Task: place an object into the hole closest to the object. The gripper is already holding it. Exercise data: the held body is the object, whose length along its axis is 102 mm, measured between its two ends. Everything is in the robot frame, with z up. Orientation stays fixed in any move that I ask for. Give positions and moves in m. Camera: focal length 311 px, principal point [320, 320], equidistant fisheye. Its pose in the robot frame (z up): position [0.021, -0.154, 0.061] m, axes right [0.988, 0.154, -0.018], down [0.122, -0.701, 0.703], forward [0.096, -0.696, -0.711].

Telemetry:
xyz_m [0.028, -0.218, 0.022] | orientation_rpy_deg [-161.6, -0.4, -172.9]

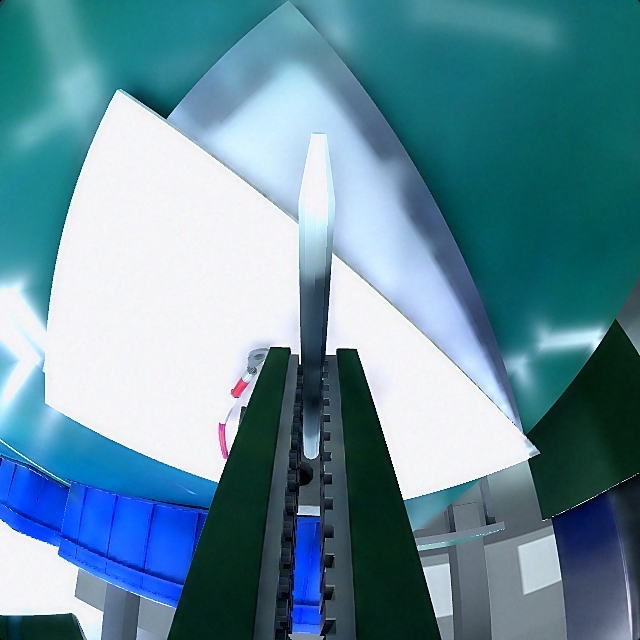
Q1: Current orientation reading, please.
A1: [-161.6, -0.4, -172.9]
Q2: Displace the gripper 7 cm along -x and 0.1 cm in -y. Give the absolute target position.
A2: [-0.042, -0.219, 0.022]
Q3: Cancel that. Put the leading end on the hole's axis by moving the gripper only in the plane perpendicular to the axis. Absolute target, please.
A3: [0.025, -0.218, 0.026]
